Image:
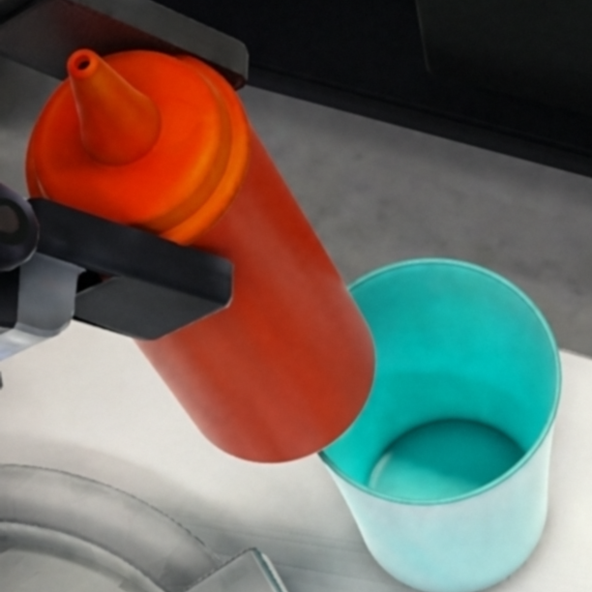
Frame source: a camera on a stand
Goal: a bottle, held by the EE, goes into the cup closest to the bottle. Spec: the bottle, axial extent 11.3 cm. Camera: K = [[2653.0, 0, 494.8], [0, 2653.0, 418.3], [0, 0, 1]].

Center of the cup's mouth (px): (427, 378)
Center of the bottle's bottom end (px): (280, 372)
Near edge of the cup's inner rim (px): (459, 495)
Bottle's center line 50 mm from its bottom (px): (204, 254)
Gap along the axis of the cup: 6.9 mm
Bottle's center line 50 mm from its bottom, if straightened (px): (240, 252)
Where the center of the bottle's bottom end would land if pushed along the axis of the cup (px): (285, 387)

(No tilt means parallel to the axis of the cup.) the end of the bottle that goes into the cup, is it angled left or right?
right

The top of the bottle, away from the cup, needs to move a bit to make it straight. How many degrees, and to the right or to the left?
7° to the right
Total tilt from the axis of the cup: 7°
